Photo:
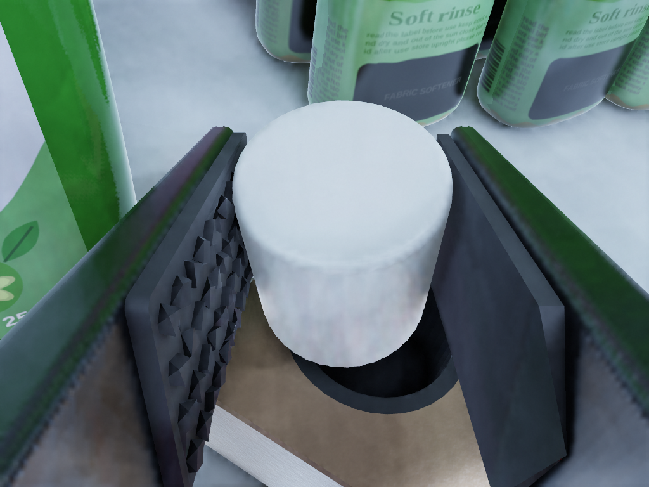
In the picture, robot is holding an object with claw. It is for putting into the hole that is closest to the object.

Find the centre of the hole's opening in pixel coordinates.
x=377, y=322
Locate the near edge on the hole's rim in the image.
x=359, y=393
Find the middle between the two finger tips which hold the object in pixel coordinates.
x=341, y=199
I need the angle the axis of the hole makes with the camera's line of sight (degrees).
33
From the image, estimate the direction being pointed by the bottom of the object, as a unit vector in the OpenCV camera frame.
[0.04, 0.55, 0.84]
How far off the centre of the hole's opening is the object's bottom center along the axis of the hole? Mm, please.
11 mm
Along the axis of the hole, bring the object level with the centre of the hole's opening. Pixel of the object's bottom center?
x=335, y=321
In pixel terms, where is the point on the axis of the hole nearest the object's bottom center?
x=387, y=292
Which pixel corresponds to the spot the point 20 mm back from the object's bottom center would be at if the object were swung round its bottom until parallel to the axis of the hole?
x=359, y=219
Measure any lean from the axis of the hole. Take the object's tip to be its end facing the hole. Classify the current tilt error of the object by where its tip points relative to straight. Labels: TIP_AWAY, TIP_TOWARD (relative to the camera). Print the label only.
TIP_AWAY
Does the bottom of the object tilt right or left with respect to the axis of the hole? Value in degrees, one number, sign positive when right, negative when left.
6
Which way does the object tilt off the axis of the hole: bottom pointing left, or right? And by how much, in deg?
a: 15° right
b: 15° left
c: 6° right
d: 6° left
c
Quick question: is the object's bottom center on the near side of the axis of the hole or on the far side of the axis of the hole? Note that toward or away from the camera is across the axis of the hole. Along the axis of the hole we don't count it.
near side
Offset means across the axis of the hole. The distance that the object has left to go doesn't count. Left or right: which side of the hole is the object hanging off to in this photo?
left
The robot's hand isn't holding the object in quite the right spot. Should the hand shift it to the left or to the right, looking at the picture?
It should shift it to the right.
